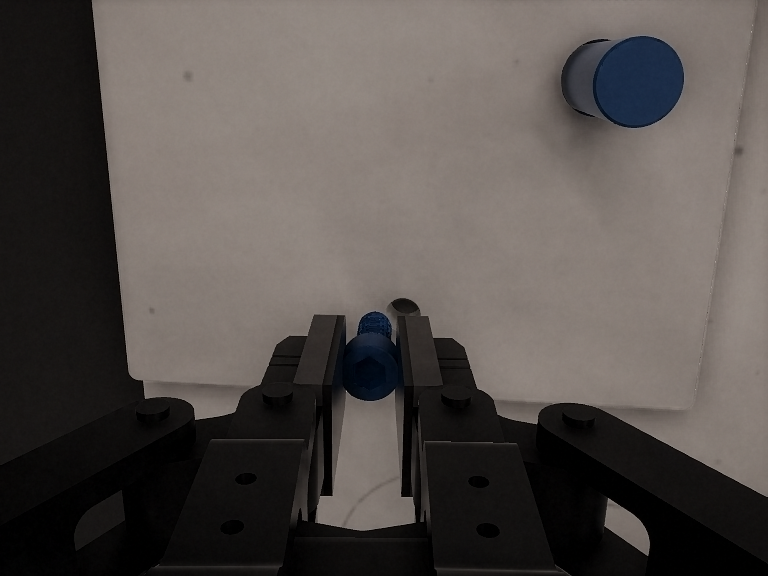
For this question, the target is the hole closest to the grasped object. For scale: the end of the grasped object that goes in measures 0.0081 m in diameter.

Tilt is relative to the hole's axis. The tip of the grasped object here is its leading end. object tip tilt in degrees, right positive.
-4
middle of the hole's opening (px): [402, 315]
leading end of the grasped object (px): [375, 327]
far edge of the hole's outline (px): [398, 331]
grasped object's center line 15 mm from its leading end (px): [372, 350]
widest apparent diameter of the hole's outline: 35 px
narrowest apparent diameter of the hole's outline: 33 px
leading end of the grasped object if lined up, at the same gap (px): [399, 328]
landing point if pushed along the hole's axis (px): [379, 314]
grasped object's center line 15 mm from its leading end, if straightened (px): [367, 350]
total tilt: 4°
